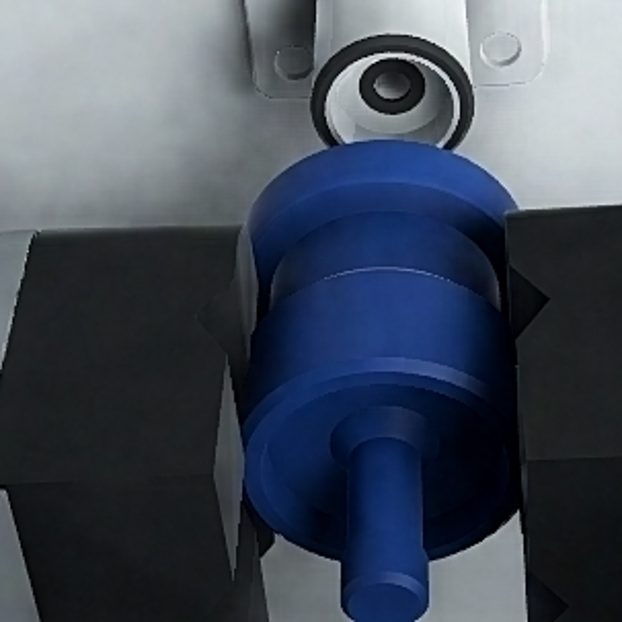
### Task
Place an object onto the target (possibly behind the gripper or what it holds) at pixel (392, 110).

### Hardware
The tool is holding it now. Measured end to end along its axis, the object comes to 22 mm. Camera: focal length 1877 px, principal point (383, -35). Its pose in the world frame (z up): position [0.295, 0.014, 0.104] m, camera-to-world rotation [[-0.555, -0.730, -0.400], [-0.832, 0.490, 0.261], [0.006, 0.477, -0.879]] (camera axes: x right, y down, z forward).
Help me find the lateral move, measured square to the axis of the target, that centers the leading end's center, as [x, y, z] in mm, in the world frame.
[4.9, -3.7, 0.0]
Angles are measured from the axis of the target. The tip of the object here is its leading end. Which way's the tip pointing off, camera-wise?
Toward the camera.
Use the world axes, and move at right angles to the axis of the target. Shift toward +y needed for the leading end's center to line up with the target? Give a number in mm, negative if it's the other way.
-3.7
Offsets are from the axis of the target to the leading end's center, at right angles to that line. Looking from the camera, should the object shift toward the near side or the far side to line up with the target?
Near side
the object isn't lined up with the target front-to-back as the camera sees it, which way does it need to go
forward, toward the camera
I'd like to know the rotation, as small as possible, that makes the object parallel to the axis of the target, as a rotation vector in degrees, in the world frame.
[3, 4, 0]
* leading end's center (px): (385, 245)
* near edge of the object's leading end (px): (383, 132)
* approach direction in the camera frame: [-0.01, -0.48, 0.88]
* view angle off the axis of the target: 33°
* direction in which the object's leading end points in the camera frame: [0.00, -0.55, 0.84]
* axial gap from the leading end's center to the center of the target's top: 3.2 mm
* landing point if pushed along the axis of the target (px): (384, 208)
